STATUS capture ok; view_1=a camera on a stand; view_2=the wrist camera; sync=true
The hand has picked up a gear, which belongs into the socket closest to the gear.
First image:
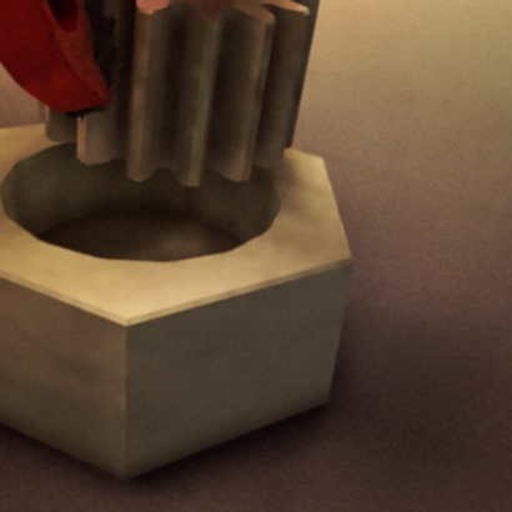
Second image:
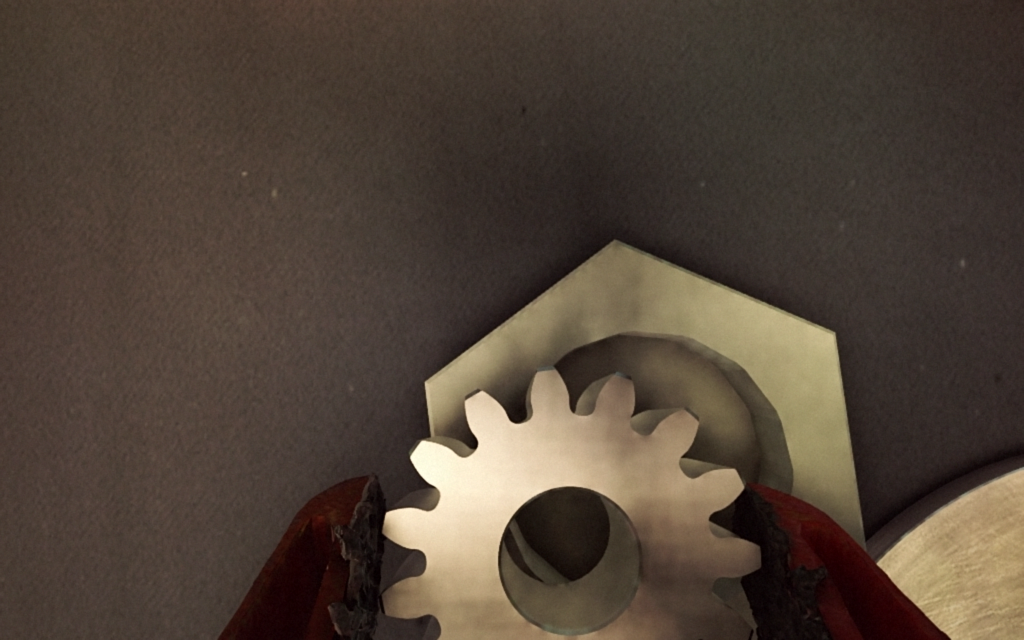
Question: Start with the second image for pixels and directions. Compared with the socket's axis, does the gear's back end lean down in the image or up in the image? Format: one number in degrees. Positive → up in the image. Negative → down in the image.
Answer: 4
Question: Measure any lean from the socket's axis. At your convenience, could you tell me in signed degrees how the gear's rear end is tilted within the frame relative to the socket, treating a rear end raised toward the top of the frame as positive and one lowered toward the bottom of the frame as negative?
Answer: +4°
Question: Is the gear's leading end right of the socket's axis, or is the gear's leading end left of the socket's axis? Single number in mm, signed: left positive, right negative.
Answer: 13.7
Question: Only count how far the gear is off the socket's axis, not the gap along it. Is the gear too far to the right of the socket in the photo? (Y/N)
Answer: N
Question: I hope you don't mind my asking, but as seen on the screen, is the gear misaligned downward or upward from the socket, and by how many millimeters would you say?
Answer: Downward, 6.3 mm
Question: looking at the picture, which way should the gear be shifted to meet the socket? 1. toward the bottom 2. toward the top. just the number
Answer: 2
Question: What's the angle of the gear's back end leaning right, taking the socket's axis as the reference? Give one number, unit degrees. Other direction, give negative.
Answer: 0
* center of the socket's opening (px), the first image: (143, 190)
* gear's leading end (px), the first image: (168, 125)
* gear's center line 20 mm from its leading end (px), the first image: (179, 6)
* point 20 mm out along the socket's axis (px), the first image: (146, 65)
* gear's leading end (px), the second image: (556, 528)
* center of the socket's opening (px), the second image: (646, 477)
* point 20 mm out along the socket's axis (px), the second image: (674, 501)
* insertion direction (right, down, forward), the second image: [0.00, 0.05, 1.00]
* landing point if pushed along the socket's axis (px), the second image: (554, 520)
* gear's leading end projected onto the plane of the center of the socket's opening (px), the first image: (167, 153)
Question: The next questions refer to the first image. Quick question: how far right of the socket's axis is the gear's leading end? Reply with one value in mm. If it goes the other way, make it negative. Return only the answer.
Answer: 3.7
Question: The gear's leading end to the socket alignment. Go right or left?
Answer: left
